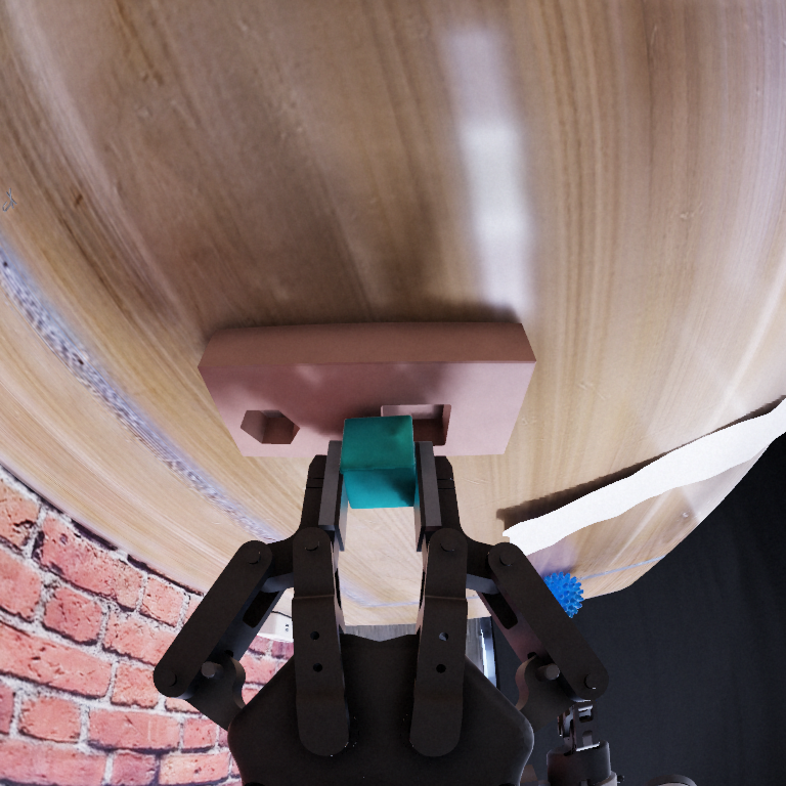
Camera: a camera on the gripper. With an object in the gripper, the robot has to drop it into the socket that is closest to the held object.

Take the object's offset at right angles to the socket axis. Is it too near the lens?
No
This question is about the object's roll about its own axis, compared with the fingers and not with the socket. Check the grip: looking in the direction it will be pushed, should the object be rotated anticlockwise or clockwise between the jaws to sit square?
It should be rotated clockwise between the jaws.
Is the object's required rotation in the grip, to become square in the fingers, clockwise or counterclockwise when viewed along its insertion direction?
Clockwise
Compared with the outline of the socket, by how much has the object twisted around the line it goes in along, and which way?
Anticlockwise, 3°.
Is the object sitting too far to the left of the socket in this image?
Yes
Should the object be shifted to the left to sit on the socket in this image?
No
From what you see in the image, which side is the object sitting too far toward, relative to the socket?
The left
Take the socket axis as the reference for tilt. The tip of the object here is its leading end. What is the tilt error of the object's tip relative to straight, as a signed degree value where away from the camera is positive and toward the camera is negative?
+6°
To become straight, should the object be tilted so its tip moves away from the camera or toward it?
It should be tilted so its tip moves toward the camera.
